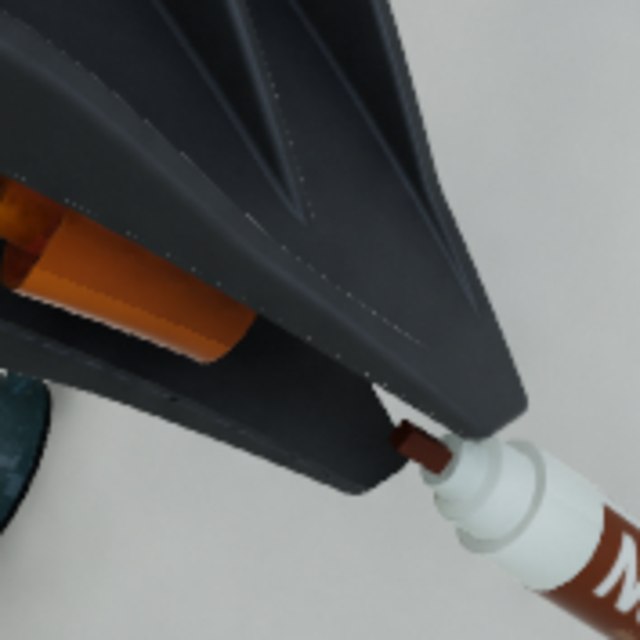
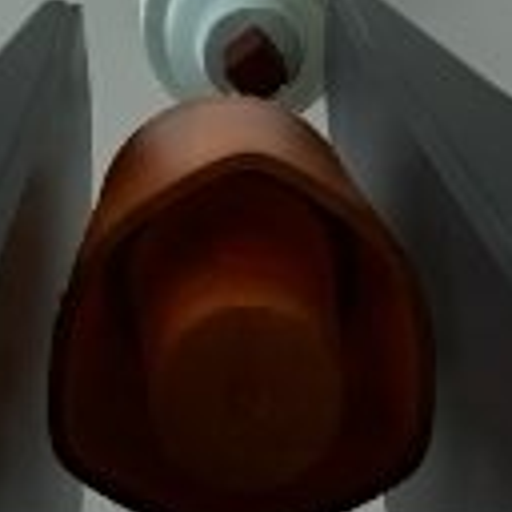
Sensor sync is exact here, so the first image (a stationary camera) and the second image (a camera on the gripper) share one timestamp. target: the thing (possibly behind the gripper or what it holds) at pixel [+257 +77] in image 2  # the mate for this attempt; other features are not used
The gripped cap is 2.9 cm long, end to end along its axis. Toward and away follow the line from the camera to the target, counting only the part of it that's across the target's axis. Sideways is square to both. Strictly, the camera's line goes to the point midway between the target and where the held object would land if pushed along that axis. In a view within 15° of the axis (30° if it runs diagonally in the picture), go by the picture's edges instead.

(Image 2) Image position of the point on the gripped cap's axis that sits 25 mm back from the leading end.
x=242, y=370

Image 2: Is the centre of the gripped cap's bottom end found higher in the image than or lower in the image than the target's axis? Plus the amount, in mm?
Lower, 2.1 mm

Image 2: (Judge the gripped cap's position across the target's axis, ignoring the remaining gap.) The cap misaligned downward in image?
Yes

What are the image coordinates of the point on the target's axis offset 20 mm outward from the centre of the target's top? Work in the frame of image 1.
x=272, y=360

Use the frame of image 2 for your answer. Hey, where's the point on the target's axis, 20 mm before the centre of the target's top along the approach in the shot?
x=271, y=148

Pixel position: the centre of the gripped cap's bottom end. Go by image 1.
x=231, y=302

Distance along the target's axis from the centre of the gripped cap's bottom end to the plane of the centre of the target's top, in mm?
28.3 mm

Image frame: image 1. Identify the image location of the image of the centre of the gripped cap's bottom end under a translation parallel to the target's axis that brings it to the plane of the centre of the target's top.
x=418, y=412

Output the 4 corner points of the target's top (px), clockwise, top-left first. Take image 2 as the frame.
x=221, y=75, x=259, y=42, x=292, y=79, x=254, y=112

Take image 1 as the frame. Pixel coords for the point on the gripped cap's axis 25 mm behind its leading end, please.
x=30, y=201

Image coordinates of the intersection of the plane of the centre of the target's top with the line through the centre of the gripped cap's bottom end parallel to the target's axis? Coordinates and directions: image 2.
x=213, y=106

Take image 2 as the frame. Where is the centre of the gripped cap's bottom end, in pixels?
x=225, y=219

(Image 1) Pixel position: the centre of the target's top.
x=399, y=434

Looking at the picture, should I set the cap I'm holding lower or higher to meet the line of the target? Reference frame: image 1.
lower

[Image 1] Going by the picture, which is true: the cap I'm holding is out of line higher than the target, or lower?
higher
